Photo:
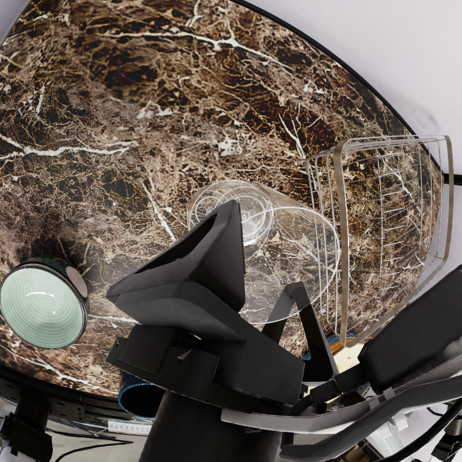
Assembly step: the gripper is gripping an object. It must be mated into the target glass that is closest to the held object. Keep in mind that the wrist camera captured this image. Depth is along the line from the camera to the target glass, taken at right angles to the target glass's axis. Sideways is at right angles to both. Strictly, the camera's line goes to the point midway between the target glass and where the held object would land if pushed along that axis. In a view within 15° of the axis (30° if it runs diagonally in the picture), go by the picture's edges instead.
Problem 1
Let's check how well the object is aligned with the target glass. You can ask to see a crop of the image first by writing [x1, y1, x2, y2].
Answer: [170, 70, 400, 300]
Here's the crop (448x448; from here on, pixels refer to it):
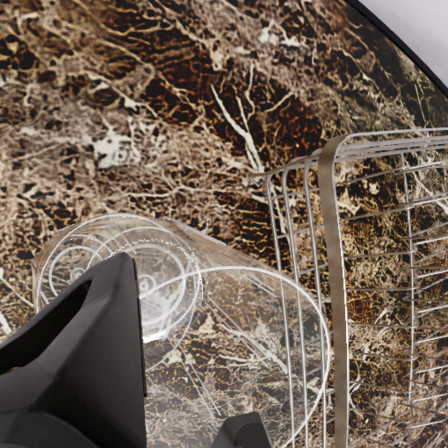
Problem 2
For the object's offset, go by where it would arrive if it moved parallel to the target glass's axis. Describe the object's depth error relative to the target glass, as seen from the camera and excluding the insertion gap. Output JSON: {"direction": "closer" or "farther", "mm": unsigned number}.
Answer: {"direction": "farther", "mm": 1}
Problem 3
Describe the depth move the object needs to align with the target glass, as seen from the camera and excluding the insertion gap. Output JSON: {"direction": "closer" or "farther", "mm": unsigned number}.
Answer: {"direction": "closer", "mm": 1}
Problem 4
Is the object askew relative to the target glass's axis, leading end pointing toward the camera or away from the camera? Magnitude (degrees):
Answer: 1 deg away
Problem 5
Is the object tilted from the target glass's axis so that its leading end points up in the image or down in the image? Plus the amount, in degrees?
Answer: 15 deg up
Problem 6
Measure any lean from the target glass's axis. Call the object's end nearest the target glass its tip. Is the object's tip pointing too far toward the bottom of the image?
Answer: No
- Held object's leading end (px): (142,284)
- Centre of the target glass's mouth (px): (120,299)
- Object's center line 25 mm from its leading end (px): (156,307)
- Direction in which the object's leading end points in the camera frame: [-0.18, -0.43, 0.88]
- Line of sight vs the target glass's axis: 22 deg
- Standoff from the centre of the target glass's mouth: 13 mm
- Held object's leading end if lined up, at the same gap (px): (130,304)
